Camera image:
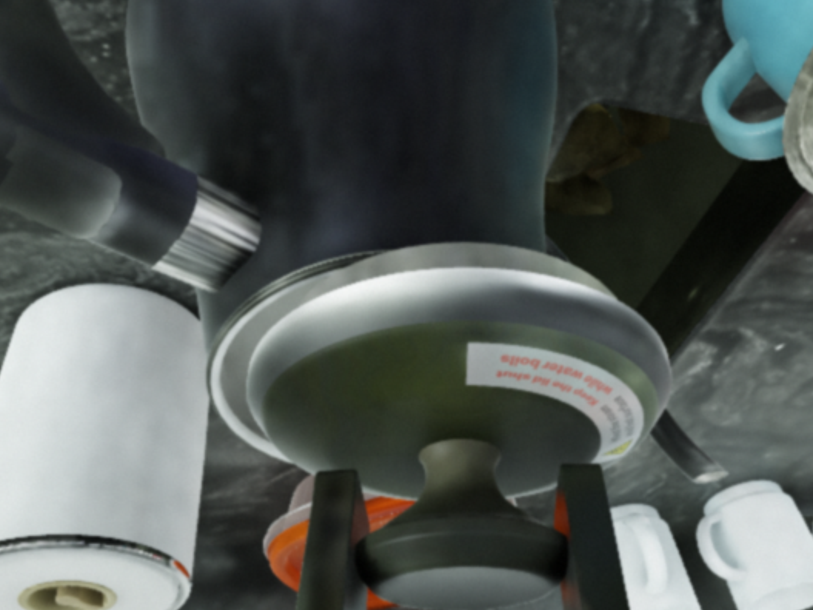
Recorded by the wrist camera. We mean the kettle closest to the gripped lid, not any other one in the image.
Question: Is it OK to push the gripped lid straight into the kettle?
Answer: No. Swing the gripped lid's tail end 8° right and 7° closer to the camera, pivoting on its leading end. Shift the gripped lid 15.9 mm left and 18.9 mm farther from the camera. Then guide it straight in.
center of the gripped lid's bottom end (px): (456, 349)
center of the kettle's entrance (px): (388, 383)
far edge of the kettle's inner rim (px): (406, 465)
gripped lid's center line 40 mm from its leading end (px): (462, 545)
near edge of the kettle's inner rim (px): (362, 269)
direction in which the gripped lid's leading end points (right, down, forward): [-0.01, -0.82, 0.57]
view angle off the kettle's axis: 54°
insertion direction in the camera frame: [-0.14, -0.73, 0.66]
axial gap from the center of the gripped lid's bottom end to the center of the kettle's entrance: 8.0 mm
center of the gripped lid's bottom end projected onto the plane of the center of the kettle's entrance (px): (450, 320)
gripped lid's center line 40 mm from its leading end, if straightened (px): (494, 532)
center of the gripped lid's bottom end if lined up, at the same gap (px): (392, 412)
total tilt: 10°
